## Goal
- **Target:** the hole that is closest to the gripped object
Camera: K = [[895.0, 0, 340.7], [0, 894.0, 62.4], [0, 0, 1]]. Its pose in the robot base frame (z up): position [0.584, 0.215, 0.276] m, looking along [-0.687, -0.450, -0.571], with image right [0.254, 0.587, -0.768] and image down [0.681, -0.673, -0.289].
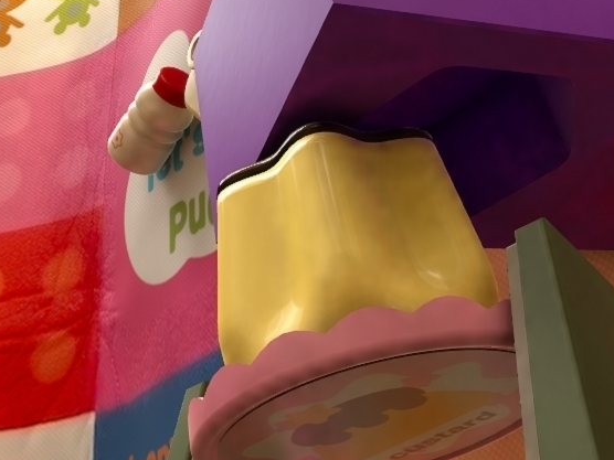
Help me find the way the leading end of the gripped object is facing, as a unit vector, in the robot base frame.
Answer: [-0.99, 0.11, 0.01]

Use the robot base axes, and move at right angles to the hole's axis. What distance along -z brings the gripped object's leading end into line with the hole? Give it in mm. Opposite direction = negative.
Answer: +18.6

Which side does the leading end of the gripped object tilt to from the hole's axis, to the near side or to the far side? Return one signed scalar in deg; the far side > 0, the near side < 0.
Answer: -1

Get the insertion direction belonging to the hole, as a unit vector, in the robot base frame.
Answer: [-1.00, 0.09, 0.00]

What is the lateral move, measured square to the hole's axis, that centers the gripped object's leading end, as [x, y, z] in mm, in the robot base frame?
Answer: [1.3, 14.0, -18.6]

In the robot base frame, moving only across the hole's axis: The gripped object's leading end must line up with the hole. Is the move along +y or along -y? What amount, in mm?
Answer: +y, 14.0 mm

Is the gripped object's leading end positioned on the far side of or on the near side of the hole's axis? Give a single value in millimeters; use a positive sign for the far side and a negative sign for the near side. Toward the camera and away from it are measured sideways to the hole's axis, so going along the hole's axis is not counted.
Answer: -5.2

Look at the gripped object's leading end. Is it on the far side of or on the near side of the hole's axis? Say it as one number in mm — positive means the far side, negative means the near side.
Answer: -5.2
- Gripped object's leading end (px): [331, 184]
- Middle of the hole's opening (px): [453, 153]
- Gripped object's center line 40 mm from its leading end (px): [382, 407]
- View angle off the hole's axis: 58°
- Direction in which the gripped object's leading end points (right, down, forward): [-0.20, -0.75, 0.63]
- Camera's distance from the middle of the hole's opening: 16.6 cm
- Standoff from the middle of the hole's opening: 2.4 mm
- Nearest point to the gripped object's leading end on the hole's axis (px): [457, 164]
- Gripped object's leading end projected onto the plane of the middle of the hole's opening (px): [328, 172]
